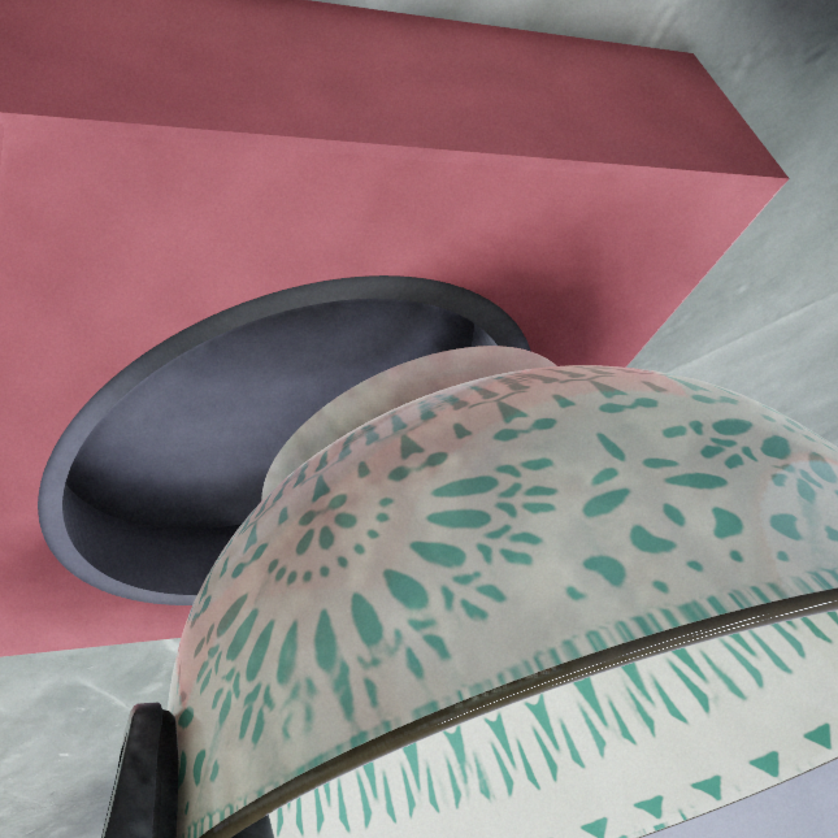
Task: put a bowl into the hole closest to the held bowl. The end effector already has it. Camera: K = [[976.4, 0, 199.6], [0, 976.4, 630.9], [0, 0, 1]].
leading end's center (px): [412, 457]
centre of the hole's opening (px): [288, 475]
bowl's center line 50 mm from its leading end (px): [527, 727]
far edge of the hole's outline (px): [335, 566]
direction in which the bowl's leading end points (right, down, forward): [-0.24, -0.87, 0.43]
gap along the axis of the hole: 7.0 mm
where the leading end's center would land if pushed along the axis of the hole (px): [398, 425]
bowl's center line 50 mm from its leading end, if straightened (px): [529, 726]

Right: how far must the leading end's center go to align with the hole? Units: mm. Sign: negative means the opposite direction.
-20.6

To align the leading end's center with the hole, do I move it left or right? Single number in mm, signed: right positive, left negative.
-20.6

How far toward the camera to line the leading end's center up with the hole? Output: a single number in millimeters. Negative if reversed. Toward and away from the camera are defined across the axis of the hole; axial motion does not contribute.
-0.8

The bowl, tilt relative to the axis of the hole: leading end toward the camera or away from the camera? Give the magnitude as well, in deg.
0°
